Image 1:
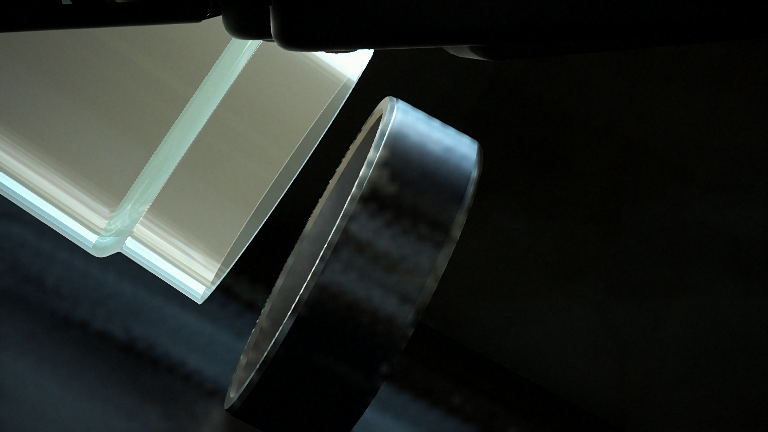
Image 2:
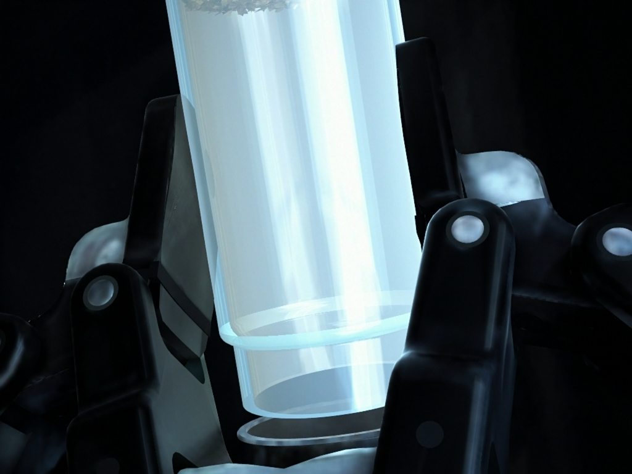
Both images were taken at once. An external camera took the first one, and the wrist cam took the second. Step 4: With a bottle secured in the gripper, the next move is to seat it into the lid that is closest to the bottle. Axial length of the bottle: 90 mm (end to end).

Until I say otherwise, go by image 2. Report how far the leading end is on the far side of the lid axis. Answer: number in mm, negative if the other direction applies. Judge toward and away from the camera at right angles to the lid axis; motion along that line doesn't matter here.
-7

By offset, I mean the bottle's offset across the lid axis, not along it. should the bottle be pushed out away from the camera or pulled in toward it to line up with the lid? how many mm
pushed out away from the camera, 7 mm

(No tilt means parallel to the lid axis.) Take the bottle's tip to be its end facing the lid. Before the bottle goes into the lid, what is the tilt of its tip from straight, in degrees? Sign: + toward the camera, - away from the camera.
-6.4°

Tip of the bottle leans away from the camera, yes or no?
Yes

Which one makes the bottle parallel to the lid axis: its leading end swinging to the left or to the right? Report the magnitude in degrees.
left, 0.8°

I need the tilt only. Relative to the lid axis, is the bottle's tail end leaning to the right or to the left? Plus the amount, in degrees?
left, 0.8°

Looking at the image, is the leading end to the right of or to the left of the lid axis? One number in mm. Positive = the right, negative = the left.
0

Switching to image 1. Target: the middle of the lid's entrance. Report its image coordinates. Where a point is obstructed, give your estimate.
x=306, y=252

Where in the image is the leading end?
x=286, y=176

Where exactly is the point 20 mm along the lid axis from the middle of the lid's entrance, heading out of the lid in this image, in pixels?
x=163, y=176

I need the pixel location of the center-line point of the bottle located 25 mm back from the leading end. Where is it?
x=118, y=60

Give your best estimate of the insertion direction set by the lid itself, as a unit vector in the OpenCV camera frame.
[0.88, 0.47, 0.11]

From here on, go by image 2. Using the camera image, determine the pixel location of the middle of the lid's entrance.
x=346, y=415

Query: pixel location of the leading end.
x=342, y=387

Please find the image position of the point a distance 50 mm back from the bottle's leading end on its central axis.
x=300, y=128

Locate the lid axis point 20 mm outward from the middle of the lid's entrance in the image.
x=331, y=316

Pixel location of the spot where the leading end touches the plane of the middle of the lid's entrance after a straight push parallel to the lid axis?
x=347, y=421

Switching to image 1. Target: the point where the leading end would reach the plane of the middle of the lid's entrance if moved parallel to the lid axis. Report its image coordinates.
x=333, y=200

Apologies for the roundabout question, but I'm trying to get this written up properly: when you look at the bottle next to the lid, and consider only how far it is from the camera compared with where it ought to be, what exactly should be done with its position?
Move it closer to the camera
